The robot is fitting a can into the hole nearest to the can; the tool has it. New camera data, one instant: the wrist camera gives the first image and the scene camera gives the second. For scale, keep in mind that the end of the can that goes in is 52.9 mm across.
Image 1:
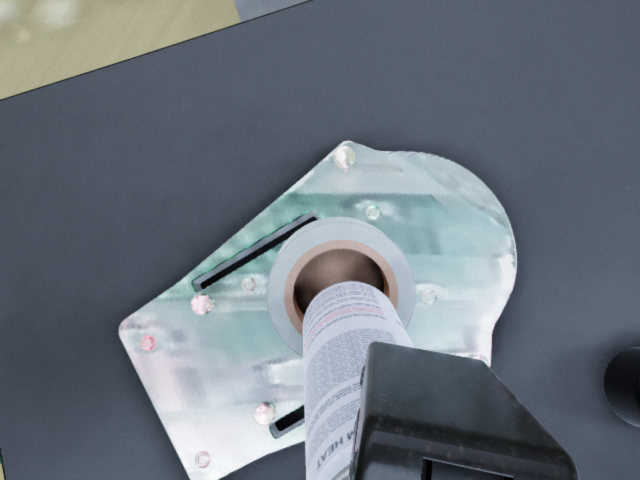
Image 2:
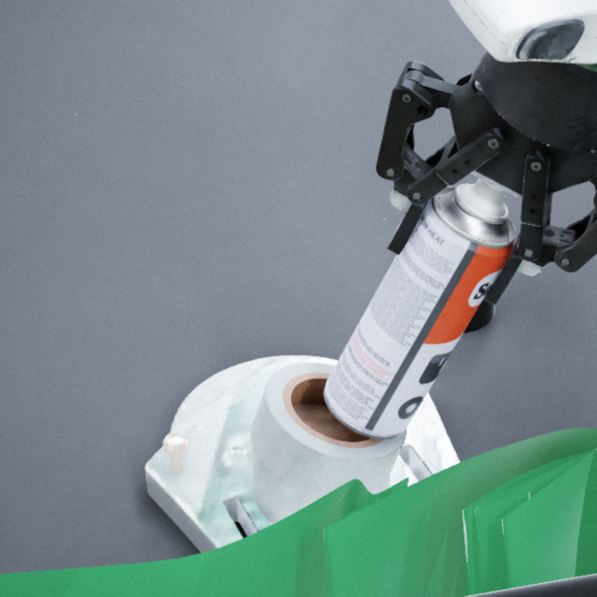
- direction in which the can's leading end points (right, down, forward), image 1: [-0.04, -0.24, 0.97]
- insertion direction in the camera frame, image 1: [-0.02, -0.14, 0.99]
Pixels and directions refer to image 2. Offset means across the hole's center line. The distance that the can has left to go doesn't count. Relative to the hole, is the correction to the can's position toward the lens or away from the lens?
Toward the lens
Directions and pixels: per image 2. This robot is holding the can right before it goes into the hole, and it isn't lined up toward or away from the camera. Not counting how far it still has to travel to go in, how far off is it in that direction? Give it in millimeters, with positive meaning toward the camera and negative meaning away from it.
-6 mm
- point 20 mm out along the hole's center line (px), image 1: [343, 305]
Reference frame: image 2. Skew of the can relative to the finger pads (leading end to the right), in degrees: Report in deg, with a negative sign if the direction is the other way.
0
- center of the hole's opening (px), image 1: [341, 296]
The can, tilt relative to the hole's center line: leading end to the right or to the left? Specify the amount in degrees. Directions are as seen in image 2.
left, 6°
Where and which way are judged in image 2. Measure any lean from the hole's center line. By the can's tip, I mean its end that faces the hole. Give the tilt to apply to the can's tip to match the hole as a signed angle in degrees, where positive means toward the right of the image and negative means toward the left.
+6°
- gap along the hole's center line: 0.3 cm
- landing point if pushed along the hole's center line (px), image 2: [362, 413]
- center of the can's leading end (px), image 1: [349, 323]
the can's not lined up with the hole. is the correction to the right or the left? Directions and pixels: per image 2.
to the left
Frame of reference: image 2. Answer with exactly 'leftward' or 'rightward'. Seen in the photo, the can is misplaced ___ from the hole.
rightward
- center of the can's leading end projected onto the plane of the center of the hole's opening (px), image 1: [348, 321]
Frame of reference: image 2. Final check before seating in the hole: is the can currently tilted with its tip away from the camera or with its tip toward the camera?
It is tilted with its tip 2° toward the camera.
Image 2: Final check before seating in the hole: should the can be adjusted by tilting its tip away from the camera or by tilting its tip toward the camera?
It should be adjusted by tilting its tip 2° away from the camera.
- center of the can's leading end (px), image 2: [364, 408]
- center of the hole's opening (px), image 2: [336, 409]
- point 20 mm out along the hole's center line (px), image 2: [347, 383]
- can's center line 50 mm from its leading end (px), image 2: [401, 343]
